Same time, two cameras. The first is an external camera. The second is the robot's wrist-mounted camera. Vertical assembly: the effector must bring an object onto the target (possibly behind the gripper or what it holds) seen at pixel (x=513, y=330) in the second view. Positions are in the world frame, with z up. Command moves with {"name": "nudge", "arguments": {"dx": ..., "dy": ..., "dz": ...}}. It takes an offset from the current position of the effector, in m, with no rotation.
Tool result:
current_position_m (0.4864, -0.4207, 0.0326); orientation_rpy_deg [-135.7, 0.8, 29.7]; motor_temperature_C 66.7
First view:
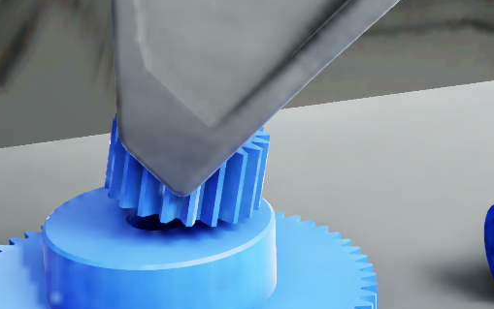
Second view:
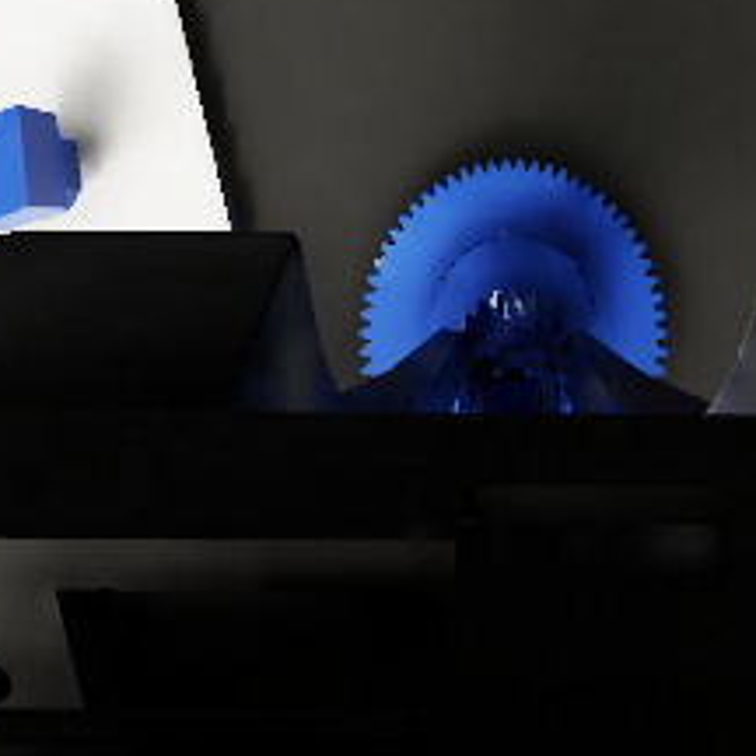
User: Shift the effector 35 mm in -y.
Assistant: {"name": "nudge", "arguments": {"dx": 0.0000, "dy": -0.0350, "dz": 0.0000}}
